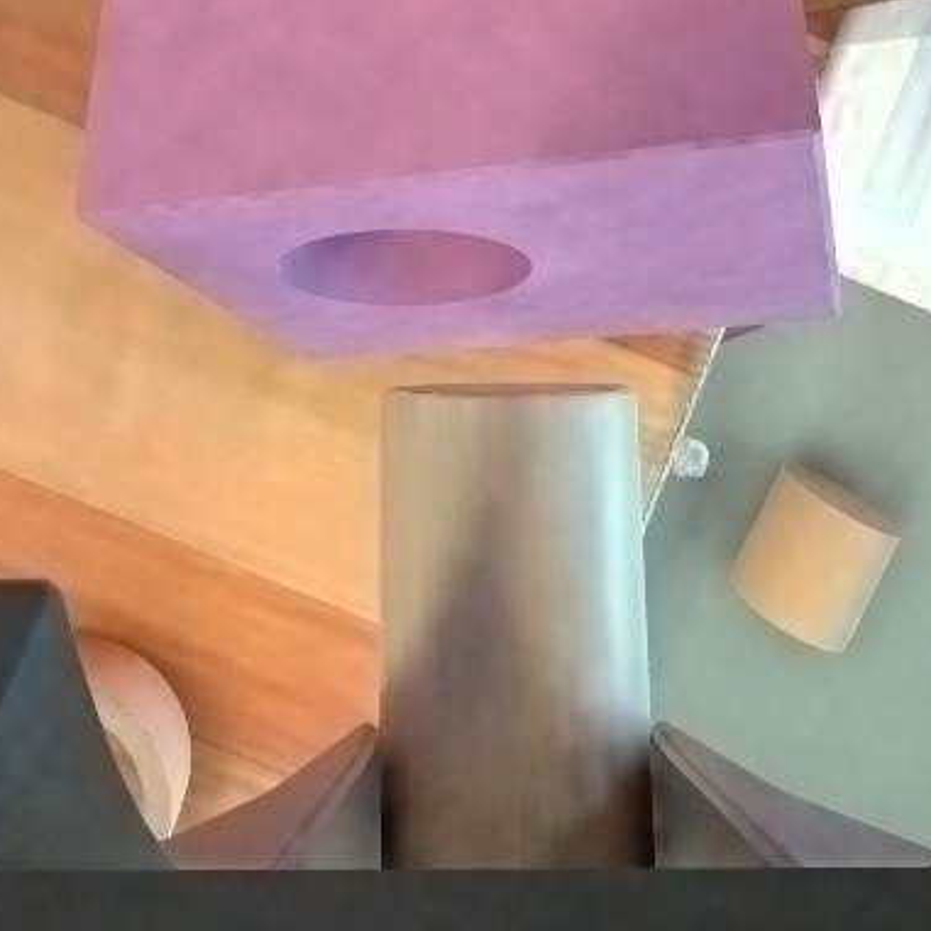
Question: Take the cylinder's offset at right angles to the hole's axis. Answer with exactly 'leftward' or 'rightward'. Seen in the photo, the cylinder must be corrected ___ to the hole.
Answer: leftward
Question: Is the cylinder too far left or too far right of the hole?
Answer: right
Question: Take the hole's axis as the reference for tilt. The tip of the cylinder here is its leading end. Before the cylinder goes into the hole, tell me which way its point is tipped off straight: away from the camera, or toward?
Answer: Toward
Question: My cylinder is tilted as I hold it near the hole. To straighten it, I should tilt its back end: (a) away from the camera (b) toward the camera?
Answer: b
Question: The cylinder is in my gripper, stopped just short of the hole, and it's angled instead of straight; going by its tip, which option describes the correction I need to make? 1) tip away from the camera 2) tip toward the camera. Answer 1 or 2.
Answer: 1
